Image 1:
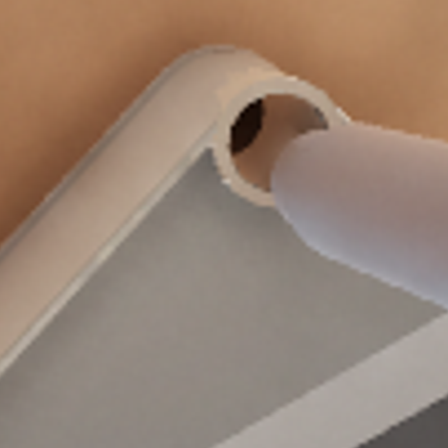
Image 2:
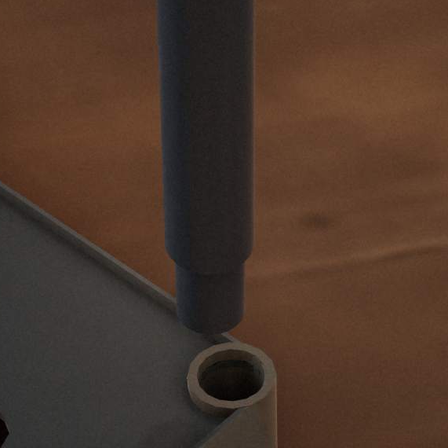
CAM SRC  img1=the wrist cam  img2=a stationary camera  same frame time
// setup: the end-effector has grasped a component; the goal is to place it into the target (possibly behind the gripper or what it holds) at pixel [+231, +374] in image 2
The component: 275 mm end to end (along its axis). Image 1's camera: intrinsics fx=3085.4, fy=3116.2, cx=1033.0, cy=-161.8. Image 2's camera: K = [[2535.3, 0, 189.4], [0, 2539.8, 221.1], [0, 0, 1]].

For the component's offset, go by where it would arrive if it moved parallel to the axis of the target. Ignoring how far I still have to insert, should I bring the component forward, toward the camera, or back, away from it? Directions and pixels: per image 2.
I should bring it back.

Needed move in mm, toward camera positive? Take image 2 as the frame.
-1.9 mm

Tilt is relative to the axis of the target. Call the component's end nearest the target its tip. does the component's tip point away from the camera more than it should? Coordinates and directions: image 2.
yes

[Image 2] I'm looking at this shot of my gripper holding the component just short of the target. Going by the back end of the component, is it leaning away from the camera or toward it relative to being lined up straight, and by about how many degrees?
Toward the camera, 2°

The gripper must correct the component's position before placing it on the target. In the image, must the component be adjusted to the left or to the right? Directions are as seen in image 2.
To the right

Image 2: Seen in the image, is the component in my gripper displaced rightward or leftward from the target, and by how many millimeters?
Leftward, 3.4 mm

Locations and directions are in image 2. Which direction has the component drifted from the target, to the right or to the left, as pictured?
It has drifted to the left.
